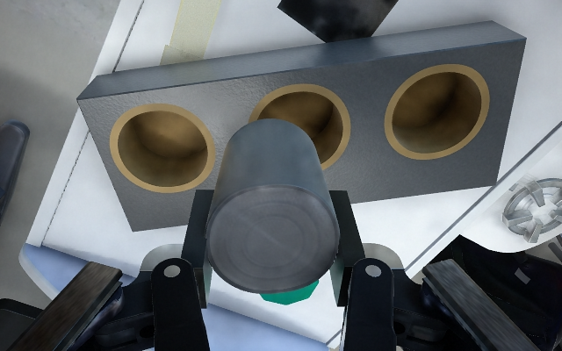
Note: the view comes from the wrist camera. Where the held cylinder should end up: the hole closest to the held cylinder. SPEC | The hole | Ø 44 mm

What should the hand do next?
Tilt the held cylinder's tail end 7 deg away from the camera, pivoting on its leading end. Shift the held cylinder 15 mm right and 1 mm toward the camera. Then push it straight in.
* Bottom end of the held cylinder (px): [270, 162]
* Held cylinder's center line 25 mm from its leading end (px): [271, 189]
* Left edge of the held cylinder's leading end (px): [223, 168]
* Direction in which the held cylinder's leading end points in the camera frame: [-0.03, -0.45, 0.89]
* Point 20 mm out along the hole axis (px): [303, 153]
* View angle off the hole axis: 28 deg
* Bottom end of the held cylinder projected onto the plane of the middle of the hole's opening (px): [268, 139]
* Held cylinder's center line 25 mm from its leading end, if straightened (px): [272, 195]
